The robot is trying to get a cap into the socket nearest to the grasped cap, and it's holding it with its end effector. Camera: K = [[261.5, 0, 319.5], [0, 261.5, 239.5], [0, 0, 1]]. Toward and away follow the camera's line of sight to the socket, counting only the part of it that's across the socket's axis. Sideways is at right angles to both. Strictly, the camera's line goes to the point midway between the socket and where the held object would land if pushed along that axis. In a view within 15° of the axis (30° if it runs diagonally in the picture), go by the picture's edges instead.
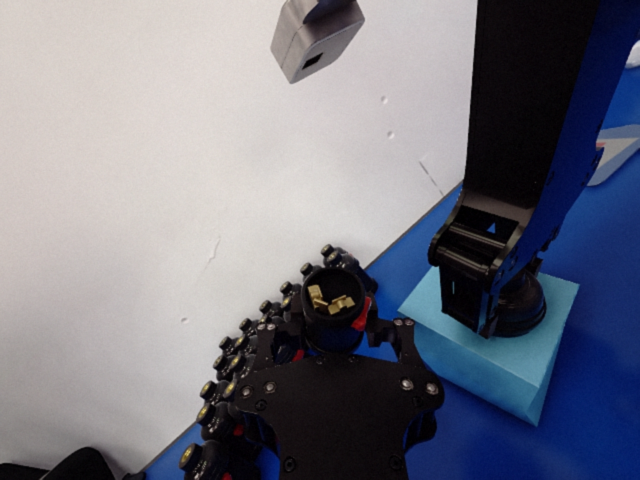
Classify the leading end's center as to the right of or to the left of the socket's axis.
Right
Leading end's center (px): [500, 303]
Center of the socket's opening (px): [494, 304]
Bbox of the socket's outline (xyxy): [454, 277, 540, 337]
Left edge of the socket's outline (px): [454, 293]
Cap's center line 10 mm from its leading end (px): [500, 292]
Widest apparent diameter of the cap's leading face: 86 px
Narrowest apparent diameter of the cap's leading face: 55 px
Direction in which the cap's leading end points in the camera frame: [0.34, 0.76, 0.56]
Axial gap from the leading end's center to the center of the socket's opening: 2 mm
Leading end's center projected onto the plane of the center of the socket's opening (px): [499, 305]
